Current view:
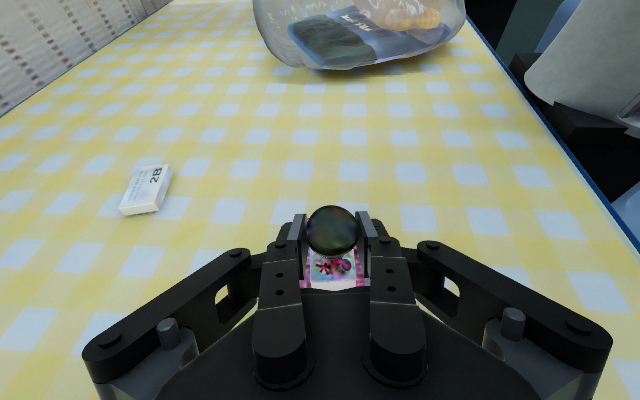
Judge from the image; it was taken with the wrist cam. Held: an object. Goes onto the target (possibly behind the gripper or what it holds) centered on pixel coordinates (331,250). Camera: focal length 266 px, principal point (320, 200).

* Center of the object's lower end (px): (331, 244)
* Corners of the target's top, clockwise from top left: (309, 226), (350, 224), (357, 279), (309, 281)
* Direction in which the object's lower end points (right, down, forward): [0.05, 0.48, 0.88]
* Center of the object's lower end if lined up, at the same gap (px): (331, 241)
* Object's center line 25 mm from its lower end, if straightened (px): (330, 222)
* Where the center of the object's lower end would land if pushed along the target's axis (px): (331, 253)
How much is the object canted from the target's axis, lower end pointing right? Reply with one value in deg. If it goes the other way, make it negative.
-0.1
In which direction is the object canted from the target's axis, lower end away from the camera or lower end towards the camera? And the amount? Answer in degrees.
Away, 10.7 deg
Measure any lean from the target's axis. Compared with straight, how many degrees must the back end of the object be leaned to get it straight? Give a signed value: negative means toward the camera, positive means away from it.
+10.7°
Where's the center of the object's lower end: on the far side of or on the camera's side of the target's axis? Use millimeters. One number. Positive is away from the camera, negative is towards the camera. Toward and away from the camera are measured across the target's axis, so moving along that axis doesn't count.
-1.9
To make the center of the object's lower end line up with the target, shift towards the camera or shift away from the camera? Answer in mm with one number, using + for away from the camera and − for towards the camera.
1.9
